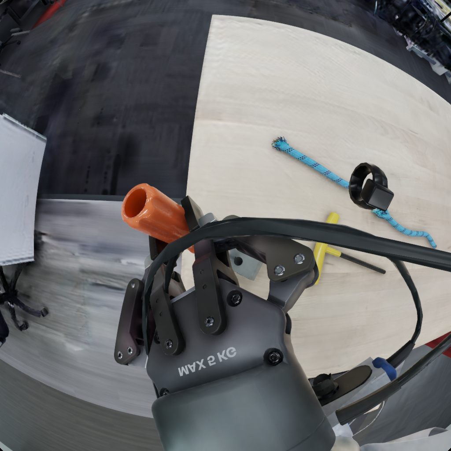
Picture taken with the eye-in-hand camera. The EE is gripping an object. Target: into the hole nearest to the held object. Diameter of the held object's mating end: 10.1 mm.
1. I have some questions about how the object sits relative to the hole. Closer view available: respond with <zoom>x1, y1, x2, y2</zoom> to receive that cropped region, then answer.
<zoom>180, 210, 280, 310</zoom>
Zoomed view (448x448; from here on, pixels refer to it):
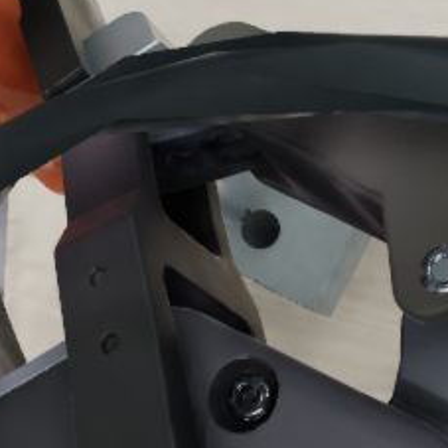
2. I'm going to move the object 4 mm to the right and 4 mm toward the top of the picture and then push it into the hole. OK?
Not yet. That move goes the wrong way. Swing the object's tail end 5.2 deg to the right, pivoting on its leading end. Shift the object 4 mm to the right and 4 mm toward the bottom of the picture. Then push it straight in.
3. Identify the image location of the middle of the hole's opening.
(260, 229)
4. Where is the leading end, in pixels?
(245, 215)
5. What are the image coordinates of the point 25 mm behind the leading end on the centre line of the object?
(216, 199)
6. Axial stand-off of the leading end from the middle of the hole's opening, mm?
Can't tell exactly when looking along the axis: roughly 0 to 8 mm. A look from the side would help.
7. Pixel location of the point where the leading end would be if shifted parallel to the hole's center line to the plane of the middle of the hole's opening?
(246, 215)
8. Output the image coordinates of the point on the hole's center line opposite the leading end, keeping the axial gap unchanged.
(259, 228)
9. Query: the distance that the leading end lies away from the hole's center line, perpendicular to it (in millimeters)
6 mm
